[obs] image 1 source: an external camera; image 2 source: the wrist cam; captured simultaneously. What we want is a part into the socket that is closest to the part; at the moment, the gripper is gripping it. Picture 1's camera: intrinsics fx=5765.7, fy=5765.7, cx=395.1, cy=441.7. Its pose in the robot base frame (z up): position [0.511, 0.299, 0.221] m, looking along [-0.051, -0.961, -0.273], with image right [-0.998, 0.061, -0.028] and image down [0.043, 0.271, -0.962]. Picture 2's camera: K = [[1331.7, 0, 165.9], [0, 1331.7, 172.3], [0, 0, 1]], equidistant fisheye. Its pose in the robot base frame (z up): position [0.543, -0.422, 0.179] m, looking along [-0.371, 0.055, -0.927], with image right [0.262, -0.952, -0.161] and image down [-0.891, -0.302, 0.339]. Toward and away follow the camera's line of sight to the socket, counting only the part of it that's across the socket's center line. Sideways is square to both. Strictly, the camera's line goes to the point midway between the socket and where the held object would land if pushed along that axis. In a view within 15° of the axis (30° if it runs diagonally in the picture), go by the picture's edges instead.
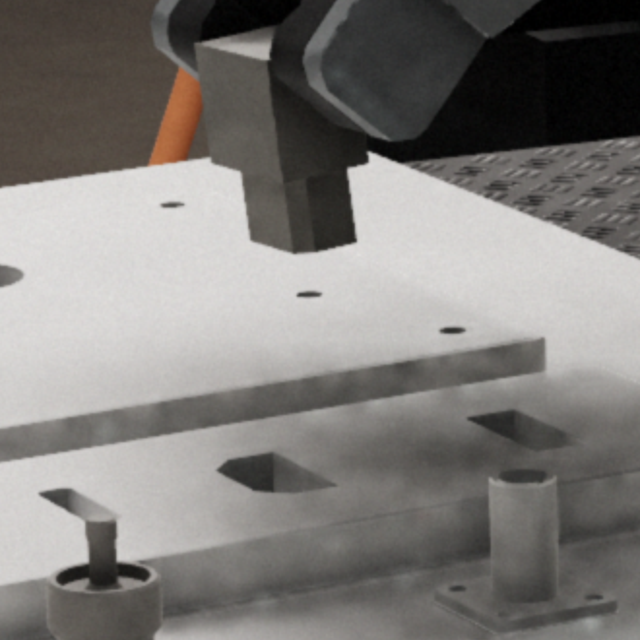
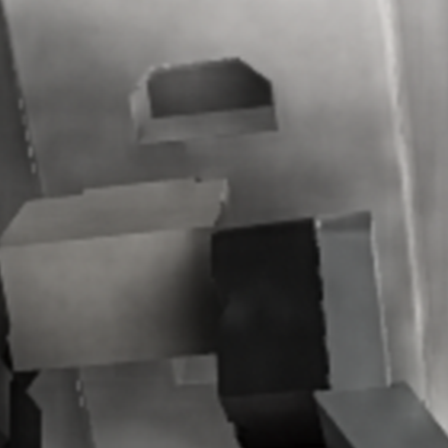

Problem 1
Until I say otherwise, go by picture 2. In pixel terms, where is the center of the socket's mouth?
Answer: (201, 100)
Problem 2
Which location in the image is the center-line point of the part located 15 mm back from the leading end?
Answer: (127, 262)
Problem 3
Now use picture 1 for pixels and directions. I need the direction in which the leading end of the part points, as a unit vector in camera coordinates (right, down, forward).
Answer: [0.13, 0.96, 0.25]
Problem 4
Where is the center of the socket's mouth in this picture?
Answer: (271, 473)
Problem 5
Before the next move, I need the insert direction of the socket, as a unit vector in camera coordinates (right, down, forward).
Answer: [0.03, 0.96, 0.27]
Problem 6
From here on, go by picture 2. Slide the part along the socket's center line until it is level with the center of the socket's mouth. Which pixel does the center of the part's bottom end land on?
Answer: (187, 131)
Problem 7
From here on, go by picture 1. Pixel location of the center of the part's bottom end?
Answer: (300, 240)
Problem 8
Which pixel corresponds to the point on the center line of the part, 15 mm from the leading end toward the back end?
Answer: (284, 125)
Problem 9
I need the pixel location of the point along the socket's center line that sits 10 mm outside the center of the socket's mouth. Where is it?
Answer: (268, 399)
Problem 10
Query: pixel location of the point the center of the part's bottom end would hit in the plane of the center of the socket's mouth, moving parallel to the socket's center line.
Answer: (307, 473)
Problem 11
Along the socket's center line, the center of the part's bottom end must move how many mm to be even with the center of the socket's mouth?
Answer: 30.9 mm
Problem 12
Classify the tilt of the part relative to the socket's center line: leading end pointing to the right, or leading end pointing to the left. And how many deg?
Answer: 6° right
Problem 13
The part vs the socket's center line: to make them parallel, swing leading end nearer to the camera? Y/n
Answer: no
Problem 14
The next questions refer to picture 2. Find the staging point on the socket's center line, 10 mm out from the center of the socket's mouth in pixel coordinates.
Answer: (190, 124)
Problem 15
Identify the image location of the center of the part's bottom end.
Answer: (145, 219)
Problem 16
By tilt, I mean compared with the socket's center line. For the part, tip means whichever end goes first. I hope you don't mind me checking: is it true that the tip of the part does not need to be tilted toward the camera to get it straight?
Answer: No
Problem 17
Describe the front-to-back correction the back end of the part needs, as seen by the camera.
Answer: Leaning away from the camera
